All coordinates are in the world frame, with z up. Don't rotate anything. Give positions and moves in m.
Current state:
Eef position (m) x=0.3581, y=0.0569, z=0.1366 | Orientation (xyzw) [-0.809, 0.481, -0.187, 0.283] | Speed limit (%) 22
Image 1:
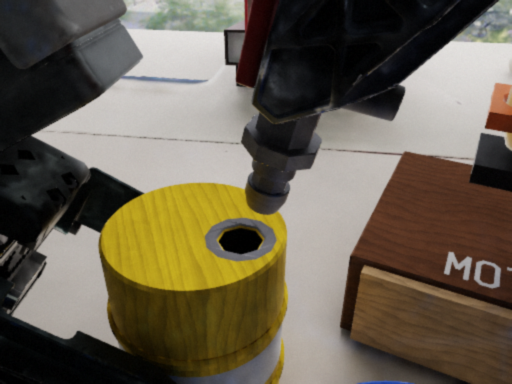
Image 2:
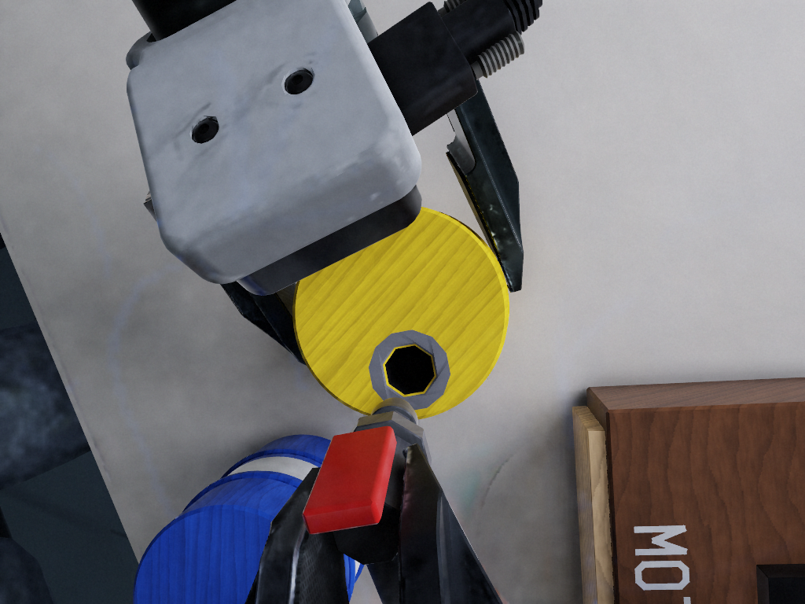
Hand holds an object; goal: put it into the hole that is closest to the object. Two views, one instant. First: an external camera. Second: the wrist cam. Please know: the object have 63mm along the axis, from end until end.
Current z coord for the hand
0.1366 m
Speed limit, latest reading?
22%
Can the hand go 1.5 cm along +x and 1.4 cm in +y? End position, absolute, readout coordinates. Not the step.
x=0.3731, y=0.0709, z=0.1366
